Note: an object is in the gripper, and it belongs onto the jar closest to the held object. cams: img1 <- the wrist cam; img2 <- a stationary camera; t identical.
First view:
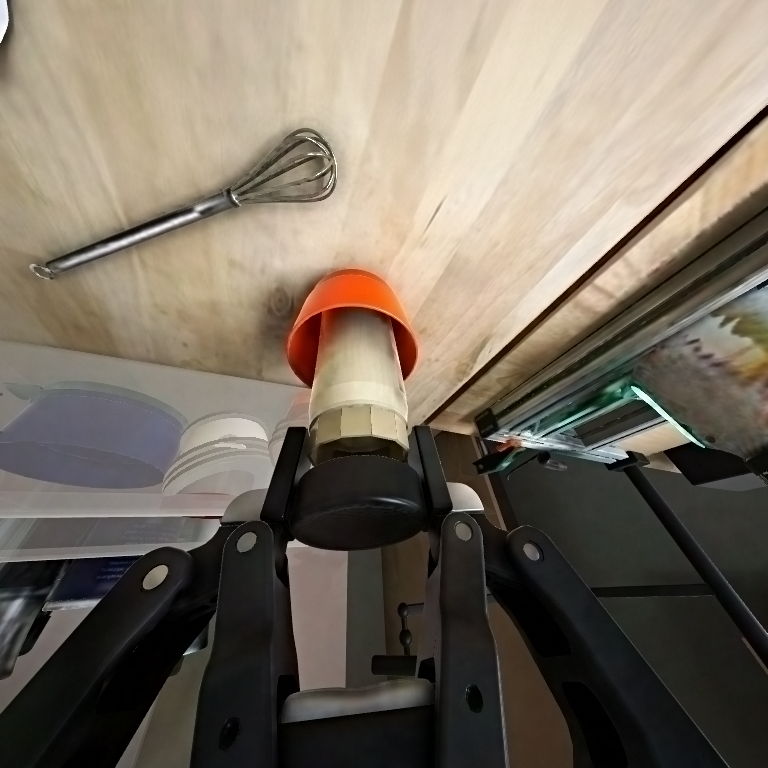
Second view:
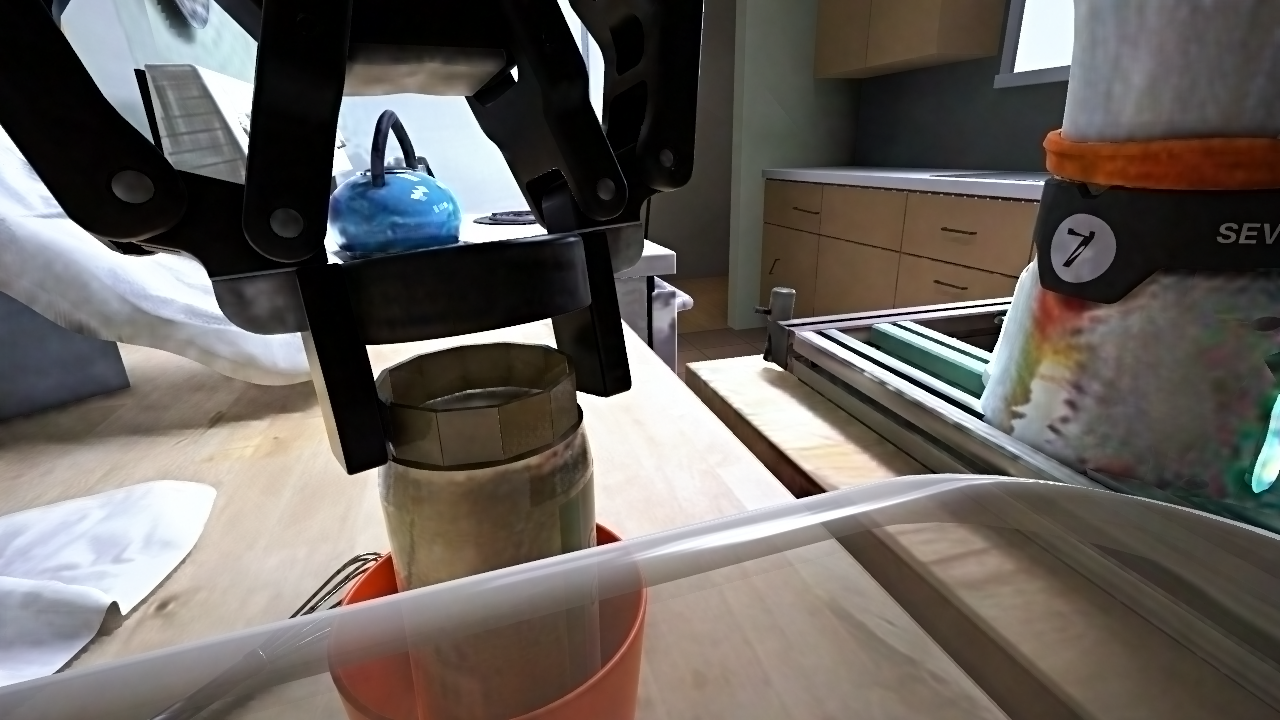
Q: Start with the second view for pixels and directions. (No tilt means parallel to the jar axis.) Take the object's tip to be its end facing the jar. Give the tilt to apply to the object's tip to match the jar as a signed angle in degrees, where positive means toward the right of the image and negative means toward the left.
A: -4°

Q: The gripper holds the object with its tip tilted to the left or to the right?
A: The tip is tilted to the right.

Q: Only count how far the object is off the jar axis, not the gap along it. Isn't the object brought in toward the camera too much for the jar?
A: Yes

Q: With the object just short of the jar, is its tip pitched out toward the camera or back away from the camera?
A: Out toward the camera

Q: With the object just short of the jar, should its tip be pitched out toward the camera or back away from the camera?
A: Back away from the camera

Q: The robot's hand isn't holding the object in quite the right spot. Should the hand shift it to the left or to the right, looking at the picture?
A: It should shift it to the left.

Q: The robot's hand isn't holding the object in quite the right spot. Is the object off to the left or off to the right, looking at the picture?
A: It's off to the right.
